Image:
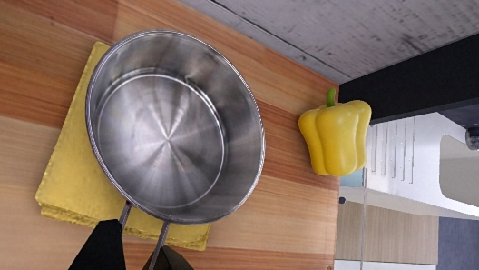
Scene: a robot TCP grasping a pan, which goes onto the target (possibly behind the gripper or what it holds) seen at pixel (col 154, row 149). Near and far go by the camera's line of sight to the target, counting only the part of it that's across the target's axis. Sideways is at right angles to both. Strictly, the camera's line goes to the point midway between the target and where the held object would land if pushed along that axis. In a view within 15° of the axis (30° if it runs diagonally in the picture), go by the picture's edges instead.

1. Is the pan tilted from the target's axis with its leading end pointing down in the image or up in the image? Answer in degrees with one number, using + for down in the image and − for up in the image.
4.6

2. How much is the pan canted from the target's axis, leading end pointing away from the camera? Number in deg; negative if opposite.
-5.7

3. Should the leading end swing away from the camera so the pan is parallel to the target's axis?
Yes

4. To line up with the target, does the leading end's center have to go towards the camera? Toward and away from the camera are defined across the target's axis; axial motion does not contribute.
Yes

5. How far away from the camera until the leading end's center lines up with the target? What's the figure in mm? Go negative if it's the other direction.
-7
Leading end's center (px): (167, 139)
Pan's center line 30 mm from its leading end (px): (192, 122)
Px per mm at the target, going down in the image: 1.6
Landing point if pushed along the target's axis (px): (163, 141)
